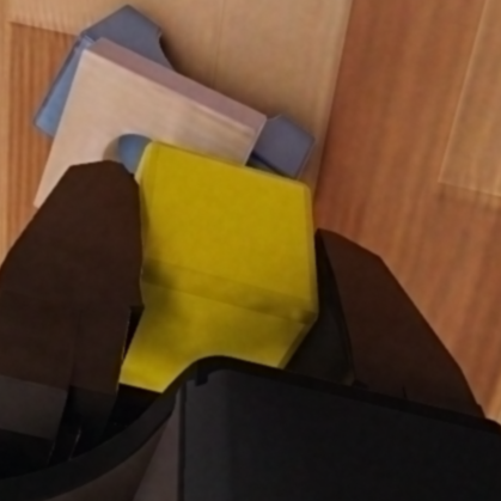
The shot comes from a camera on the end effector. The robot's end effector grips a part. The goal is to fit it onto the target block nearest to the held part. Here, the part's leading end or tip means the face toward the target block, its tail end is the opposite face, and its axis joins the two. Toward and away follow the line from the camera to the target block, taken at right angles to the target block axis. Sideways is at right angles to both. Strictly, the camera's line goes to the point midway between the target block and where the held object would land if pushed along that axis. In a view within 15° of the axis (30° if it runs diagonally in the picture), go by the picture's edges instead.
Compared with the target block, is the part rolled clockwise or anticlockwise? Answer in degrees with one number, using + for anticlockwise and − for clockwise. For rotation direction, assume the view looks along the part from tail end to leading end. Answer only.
-0.3
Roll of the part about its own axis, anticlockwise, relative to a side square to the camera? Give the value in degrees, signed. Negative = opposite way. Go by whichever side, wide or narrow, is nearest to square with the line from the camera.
-14.1
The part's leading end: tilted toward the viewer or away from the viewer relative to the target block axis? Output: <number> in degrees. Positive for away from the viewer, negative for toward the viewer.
-5.9
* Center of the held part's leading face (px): (177, 273)
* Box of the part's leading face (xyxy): [66, 133, 312, 381]
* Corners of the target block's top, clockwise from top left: (81, 45), (258, 131), (187, 287), (30, 206)
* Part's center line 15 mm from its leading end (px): (171, 338)
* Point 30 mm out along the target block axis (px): (81, 232)
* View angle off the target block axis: 32.4°
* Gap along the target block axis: 34 mm
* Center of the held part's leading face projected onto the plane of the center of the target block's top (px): (226, 196)
